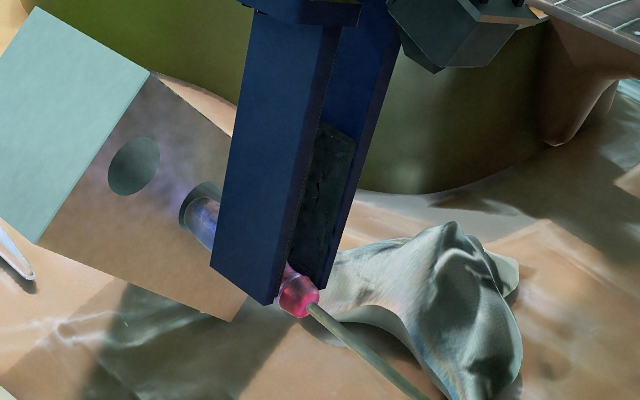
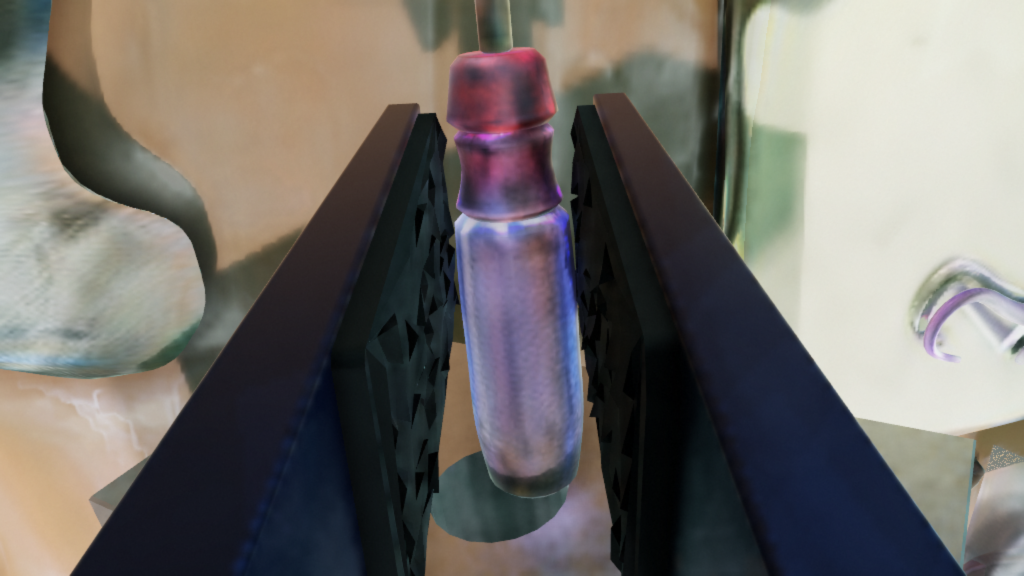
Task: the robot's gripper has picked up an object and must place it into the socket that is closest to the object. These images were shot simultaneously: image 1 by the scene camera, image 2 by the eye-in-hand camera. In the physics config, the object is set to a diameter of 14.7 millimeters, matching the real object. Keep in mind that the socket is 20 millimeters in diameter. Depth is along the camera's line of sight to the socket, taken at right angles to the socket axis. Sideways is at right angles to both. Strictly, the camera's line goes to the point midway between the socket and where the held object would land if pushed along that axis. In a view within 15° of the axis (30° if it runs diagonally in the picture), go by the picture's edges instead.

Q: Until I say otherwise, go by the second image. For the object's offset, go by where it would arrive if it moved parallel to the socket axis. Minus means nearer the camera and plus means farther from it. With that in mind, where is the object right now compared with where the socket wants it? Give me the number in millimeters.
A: -2.1 mm
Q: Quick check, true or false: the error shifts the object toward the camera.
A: True
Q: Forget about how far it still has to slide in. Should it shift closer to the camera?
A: No
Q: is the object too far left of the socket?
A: no
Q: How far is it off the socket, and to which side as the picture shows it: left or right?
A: 5.4 mm to the right
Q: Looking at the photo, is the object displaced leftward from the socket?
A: No
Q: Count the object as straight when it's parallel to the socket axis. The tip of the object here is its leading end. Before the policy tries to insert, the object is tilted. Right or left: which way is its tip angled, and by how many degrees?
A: Left, 4 degrees
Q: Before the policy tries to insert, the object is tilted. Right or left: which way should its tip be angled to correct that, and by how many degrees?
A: Right, 4 degrees
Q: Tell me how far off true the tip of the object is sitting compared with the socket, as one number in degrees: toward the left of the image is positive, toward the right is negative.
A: 4°
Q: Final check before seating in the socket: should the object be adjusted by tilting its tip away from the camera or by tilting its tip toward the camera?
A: It should be adjusted by tilting its tip 3° away from the camera.
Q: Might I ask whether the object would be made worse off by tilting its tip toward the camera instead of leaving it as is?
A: Yes
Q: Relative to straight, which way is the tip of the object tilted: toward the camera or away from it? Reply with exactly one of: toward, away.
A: toward
